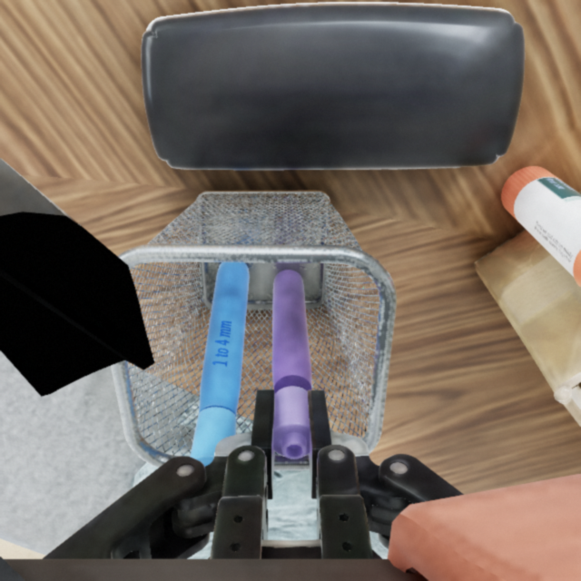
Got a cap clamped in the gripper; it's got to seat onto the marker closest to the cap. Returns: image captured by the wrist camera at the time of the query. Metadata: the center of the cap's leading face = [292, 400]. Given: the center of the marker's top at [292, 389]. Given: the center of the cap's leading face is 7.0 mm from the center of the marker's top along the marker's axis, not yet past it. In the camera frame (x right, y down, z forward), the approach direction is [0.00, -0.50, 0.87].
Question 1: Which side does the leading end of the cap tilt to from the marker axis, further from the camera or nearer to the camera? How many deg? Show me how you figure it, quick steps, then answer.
If it were straight, the cap would be seen about 42° from end-on
It's seen about 43° from end-on
Its back end leans 43 - 42 = 1° further from the camera, so its leading end points nearer to the camera
Final answer: 1° nearer
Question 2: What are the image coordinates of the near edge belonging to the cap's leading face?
[292, 385]
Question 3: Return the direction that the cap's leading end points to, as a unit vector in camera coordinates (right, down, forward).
[-0.02, -0.51, 0.86]
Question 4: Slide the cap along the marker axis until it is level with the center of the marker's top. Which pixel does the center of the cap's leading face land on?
[292, 388]
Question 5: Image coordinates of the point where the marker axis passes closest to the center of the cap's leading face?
[293, 401]
